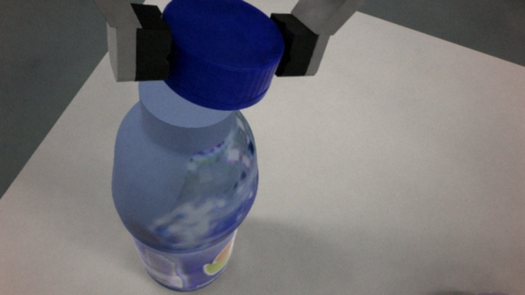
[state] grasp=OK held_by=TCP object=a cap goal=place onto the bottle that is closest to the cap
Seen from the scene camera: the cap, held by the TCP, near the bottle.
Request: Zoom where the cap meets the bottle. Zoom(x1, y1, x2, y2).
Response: zoom(50, 0, 320, 270)
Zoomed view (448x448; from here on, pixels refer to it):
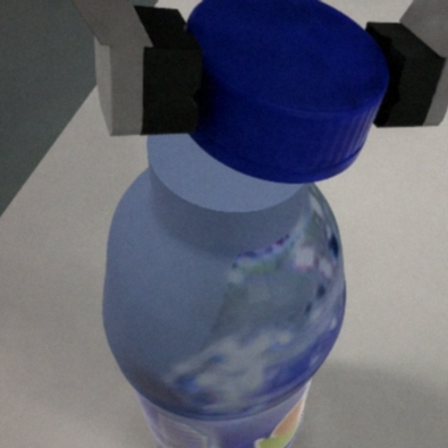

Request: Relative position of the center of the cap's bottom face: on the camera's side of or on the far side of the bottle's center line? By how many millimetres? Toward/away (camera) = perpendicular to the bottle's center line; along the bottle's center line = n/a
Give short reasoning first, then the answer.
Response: Lower end at [273, 114], bottle at [231, 147]
Gap along the axis ≈ 5.4 mm
Pushed straight on, it lands at [271, 130]
Its miss has a component of 20.1 px away from the camera
Scale that way ≈ 3.52 px/mm
Offset = 20.1 / 3.52 = 5.7 mm
Final answer: 5.7 mm to the far side

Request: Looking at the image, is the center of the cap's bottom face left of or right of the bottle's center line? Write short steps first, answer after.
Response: Lower end at [273, 114], bottle at [231, 147]
Gap along the axis ≈ 5.4 mm
Pushed straight on, it lands at [271, 130]
Its miss has a component of 38.8 px right
Scale that way ≈ 4.68 px/mm
Offset = 38.8 / 4.68 = 8.3 mm
Final answer: right

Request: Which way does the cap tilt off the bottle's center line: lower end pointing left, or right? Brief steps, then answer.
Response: Lower end at [273, 114]
10 mm back along its center line: [283, 76]
If it were straight, that would be at [277, 79]
The difference has a component of 6.4 px right
At about 5.04 px/mm, that's 6.4 / 5.04 = 1.3 mm
Its upper end leans asin(1.3 / 10) = 7° that way, so its lower end points left
Final answer: left

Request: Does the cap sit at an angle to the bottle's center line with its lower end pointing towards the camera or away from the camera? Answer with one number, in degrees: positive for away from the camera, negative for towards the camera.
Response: -6

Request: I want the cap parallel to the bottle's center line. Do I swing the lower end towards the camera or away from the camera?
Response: away
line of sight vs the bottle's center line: 40°
